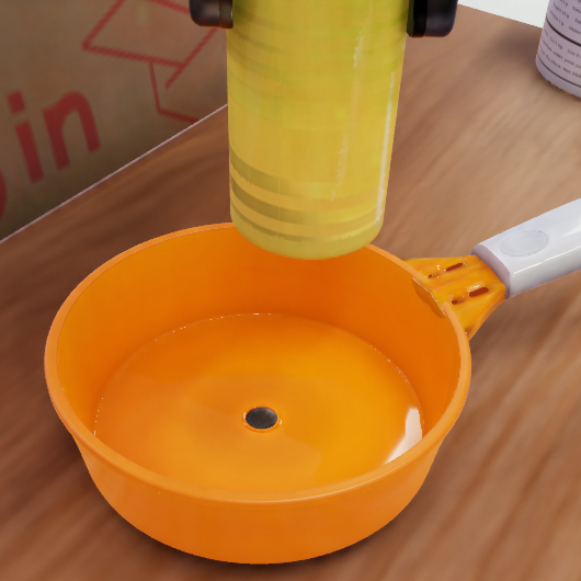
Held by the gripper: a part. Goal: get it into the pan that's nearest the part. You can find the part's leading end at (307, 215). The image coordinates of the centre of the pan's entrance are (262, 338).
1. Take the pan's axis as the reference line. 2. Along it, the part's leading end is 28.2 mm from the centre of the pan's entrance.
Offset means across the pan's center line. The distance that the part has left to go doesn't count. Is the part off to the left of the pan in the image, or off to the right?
It's off to the right.
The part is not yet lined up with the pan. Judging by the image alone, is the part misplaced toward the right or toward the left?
Toward the right
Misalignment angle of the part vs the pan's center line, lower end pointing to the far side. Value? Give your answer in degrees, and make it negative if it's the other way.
+0.7
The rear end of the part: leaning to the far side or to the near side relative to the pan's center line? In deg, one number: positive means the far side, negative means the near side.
-0.7
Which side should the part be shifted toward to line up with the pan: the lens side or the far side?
the lens side
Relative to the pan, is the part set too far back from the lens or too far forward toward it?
Too far back from the lens, 3.7 mm.
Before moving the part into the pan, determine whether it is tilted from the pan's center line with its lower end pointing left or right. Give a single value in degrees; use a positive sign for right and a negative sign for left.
+0.2
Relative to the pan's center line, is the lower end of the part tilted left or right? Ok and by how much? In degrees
Right, 0.2 deg
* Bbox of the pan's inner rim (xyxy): [56, 227, 459, 490]
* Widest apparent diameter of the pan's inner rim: 402 px
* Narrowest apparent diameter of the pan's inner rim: 263 px
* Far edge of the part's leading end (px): (307, 175)
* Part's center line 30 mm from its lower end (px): (314, 62)
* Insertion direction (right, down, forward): [-0.07, 0.70, 0.72]
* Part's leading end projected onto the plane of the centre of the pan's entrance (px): (300, 328)
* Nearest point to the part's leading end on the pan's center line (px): (263, 224)
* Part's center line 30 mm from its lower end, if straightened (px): (315, 61)
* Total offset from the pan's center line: 9.0 mm
